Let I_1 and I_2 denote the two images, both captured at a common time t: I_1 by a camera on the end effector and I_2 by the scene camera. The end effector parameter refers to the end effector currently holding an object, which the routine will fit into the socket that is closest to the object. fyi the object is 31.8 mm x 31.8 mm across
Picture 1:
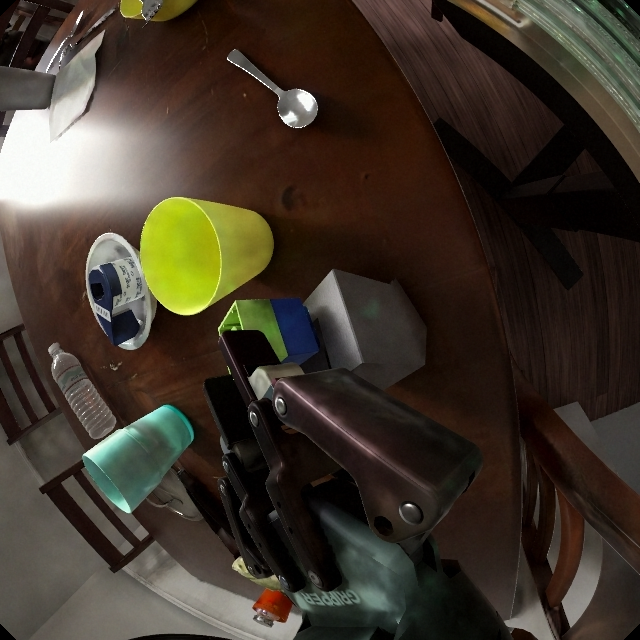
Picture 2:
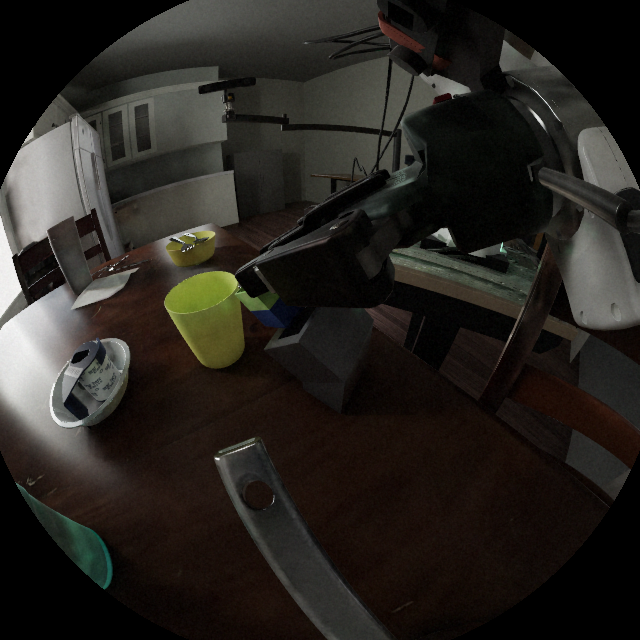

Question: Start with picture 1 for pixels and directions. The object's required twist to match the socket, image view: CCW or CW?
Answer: CCW
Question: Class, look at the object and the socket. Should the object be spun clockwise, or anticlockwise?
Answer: anticlockwise
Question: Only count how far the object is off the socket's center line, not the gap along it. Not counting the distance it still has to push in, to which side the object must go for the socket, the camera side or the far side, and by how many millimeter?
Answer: To the camera side, 2.1 mm.
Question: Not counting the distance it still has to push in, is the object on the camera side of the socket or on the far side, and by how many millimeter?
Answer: On the far side, 2.1 mm.
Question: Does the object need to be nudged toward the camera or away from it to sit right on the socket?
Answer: Toward it
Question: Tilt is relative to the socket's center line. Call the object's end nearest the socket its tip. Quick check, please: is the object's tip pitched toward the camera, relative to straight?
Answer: No
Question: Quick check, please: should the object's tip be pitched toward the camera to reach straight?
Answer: Yes
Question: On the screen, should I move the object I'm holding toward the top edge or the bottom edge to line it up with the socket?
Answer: bottom
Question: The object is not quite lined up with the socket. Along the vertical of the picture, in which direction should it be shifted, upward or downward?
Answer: Downward
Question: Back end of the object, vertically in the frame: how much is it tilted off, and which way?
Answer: 11°, down
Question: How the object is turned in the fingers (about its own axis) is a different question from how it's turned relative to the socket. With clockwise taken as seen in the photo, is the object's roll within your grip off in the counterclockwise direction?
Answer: No
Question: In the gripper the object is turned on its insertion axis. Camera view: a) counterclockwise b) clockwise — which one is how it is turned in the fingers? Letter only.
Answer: b
